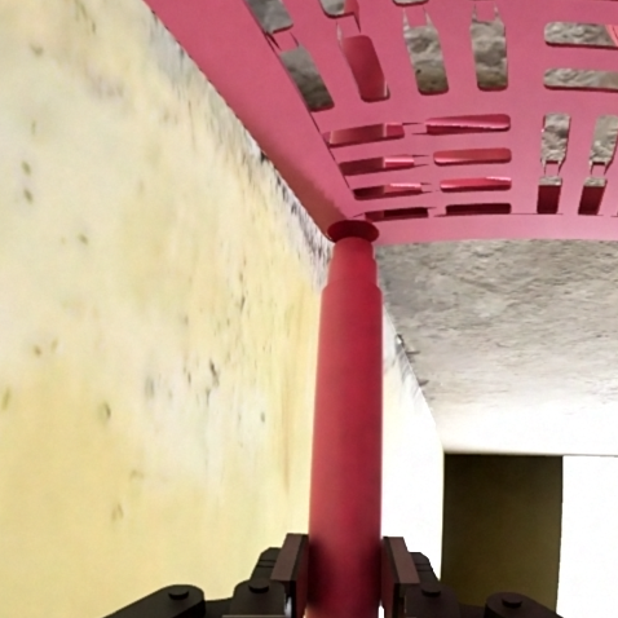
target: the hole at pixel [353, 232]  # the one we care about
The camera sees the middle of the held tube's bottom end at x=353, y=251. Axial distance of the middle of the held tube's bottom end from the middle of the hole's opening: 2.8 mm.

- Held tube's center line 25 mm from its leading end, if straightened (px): x=350, y=304
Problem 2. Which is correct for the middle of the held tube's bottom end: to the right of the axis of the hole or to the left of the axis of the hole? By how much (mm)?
0 mm
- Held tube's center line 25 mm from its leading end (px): x=351, y=297
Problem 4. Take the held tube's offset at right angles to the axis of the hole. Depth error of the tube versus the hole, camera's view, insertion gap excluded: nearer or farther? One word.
farther
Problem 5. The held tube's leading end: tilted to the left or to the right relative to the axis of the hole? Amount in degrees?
1° left
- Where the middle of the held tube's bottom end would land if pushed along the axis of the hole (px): x=353, y=245
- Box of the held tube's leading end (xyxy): [332, 237, 374, 264]
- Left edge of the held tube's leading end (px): x=332, y=250
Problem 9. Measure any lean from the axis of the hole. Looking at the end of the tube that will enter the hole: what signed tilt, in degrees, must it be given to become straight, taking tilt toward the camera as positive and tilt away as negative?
13°
